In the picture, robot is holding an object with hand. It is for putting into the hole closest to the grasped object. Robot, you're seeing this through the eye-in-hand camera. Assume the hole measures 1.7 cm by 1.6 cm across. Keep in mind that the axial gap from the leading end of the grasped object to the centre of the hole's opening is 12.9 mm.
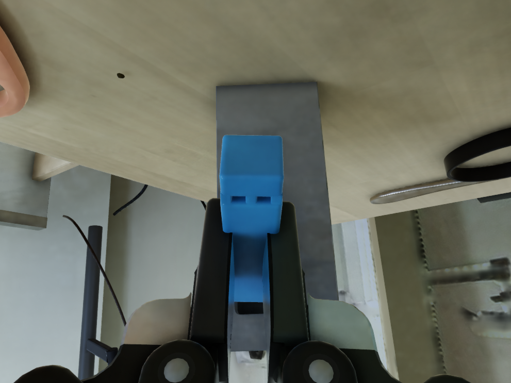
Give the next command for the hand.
Swing the object's tail end 19° down in the image, pivoting on its leading end. Twist it 3° counterclockwise, as seen from its tail end. Shift the object 3 mm right. Then guide it straight in.

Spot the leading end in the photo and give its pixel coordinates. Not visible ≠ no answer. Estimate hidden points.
(250, 285)

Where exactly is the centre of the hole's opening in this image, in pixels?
(259, 289)

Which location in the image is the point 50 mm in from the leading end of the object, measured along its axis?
(252, 189)

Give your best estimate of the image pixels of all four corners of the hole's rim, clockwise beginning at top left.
(233, 266), (283, 264), (286, 312), (234, 314)

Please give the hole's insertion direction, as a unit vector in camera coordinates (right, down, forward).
[0.03, 0.31, 0.95]

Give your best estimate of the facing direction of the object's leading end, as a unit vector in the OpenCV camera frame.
[0.00, 0.60, 0.80]

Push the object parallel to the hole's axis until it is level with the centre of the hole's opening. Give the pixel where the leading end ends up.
(251, 288)

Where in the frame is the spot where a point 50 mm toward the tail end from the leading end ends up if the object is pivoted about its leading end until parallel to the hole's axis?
(245, 266)

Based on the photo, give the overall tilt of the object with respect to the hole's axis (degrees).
19°
